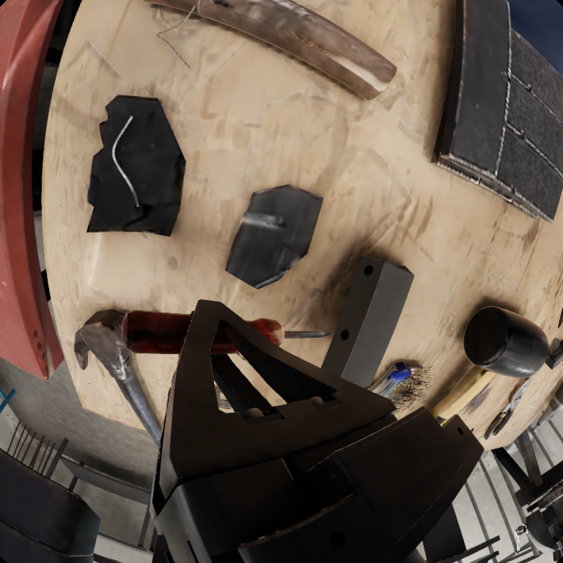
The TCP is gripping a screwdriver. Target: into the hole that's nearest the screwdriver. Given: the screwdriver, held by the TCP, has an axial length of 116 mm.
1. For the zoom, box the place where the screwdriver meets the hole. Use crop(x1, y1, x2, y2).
crop(280, 280, 380, 380)
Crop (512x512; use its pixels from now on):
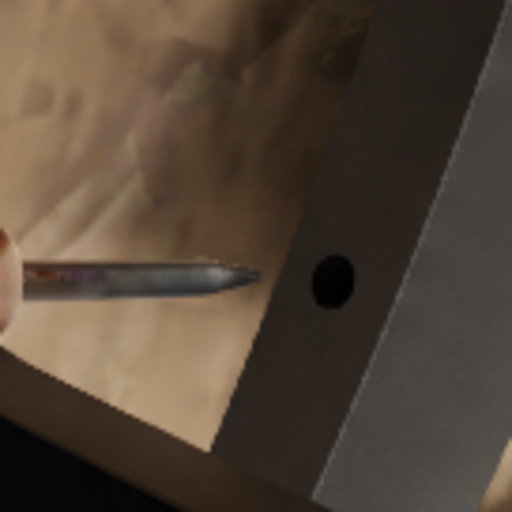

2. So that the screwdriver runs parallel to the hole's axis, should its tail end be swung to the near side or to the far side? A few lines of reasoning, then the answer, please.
Leading end at [256, 276]
30 mm back along its center line: [65, 280]
If it were straight, that would be at [60, 256]
The difference has a component of 6.7 px to the near side
At about 5.86 px/mm, that's 6.7 / 5.86 = 1.1 mm
Its tail end leans asin(1.1 / 30) = 2° that way, so its leading end points to the far side
Answer: Far side

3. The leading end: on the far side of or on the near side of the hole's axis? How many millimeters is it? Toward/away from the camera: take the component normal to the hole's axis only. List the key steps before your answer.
Leading end at [256, 276], hole at [333, 281]
Gap along the axis ≈ 13.8 mm
Pushed straight in, it lands at [330, 282]
Its miss has a component of 1.9 px to the far side
Scale that way ≈ 5.94 px/mm
Offset = 1.9 / 5.94 = 0.3 mm
Answer: Far side, 0.3 mm

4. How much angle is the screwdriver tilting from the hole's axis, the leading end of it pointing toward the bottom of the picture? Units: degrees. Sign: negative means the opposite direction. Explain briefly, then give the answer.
Leading end at [256, 276]
30 mm back along its center line: [65, 280]
If it were straight, that would be at [60, 256]
The difference has a component of 23.3 px toward the bottom of the picture
At about 9.42 px/mm, that's 23.3 / 9.42 = 2.5 mm
Its tail end leans asin(2.5 / 30) = 5° that way, so its leading end points toward the top of the picture
Answer: -5
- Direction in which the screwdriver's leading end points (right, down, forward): [0.79, 0.11, 0.60]
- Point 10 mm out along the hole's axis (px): [279, 277]
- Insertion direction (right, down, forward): [0.81, 0.19, 0.56]
